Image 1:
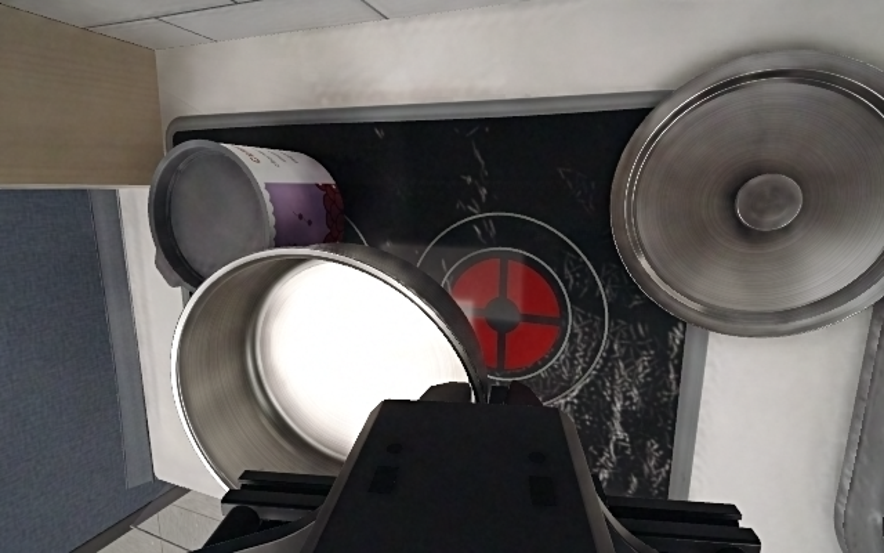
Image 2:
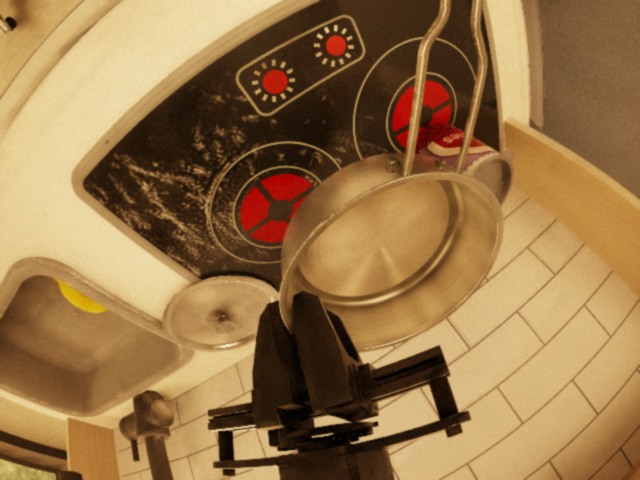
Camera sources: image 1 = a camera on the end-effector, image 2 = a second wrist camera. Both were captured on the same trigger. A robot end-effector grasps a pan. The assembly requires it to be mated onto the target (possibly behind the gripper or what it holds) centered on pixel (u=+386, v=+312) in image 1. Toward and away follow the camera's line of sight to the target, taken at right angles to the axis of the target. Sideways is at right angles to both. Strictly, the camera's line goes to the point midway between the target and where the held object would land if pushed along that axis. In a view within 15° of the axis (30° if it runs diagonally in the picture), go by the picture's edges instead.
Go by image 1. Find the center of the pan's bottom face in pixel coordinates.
x=359, y=367

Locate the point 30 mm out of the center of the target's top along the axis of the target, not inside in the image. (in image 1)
x=353, y=330

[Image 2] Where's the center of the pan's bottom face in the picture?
x=377, y=239

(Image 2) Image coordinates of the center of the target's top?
x=354, y=152

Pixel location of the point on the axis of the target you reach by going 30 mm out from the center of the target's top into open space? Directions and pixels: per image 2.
x=379, y=174

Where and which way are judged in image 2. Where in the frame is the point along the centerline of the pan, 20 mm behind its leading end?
x=395, y=269

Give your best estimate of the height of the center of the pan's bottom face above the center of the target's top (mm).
65

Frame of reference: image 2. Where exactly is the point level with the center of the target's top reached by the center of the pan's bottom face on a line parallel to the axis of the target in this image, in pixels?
x=322, y=173

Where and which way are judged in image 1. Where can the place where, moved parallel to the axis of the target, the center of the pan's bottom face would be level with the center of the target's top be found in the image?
x=431, y=317

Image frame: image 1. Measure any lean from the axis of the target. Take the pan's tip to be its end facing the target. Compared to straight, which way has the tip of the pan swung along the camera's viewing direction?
Away from the camera

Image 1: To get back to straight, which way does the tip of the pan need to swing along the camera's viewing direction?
Toward the camera

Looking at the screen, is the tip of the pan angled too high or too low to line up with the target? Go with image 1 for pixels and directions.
Too high

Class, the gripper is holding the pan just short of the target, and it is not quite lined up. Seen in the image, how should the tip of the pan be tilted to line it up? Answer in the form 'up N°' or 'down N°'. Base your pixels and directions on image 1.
down 9°

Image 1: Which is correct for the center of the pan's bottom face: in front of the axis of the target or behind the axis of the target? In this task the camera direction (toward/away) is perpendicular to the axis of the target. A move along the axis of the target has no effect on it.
in front

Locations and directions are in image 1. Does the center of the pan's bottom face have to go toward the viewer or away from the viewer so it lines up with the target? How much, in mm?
20 mm away
